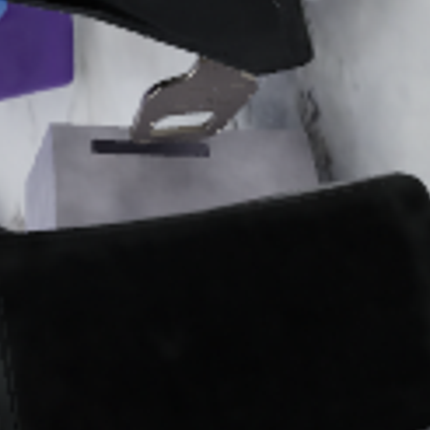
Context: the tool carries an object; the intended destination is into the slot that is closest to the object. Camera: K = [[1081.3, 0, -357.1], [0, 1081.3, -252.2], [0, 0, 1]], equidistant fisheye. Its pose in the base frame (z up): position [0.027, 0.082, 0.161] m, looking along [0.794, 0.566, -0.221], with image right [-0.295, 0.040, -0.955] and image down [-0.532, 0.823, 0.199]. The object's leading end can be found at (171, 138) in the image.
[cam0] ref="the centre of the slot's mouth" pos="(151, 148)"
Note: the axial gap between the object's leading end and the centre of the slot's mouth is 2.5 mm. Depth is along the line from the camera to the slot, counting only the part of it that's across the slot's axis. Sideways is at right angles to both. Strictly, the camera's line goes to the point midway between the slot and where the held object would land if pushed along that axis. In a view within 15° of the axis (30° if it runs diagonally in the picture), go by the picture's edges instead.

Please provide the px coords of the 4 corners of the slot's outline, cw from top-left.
(91, 139), (208, 143), (210, 157), (92, 153)

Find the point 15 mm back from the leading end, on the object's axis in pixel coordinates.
(200, 94)

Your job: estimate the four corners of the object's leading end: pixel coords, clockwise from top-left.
(125, 137), (211, 130), (214, 138), (128, 145)

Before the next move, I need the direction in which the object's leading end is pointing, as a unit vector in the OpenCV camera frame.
[-0.05, 0.81, 0.59]

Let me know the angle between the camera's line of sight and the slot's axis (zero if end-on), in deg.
39

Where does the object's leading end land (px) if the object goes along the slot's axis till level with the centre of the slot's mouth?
(167, 145)

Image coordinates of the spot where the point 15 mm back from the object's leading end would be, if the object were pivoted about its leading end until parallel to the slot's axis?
(194, 93)

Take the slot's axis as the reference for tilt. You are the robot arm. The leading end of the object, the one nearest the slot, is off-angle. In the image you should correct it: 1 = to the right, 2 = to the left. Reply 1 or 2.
1

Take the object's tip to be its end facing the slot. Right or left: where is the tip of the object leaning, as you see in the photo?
left

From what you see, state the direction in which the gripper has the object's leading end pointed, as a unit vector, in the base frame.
[0.05, 1.00, 0.08]

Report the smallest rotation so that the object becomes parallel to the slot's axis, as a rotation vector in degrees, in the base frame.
[-5, 0, 3]

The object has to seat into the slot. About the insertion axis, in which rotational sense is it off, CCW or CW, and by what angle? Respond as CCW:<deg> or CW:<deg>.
CCW:11

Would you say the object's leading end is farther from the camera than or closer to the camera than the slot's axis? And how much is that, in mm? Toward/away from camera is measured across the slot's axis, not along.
2.7 mm farther

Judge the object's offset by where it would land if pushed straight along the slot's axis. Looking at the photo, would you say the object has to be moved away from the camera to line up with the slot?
No

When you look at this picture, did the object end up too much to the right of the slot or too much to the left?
right

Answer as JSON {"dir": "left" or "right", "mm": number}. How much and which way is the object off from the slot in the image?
{"dir": "right", "mm": 2.8}

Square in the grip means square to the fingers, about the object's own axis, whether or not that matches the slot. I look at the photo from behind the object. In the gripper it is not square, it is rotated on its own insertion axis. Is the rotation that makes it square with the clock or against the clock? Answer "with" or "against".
with

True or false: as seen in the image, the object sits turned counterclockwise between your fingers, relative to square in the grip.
True

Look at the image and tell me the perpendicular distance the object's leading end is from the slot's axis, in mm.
3.9
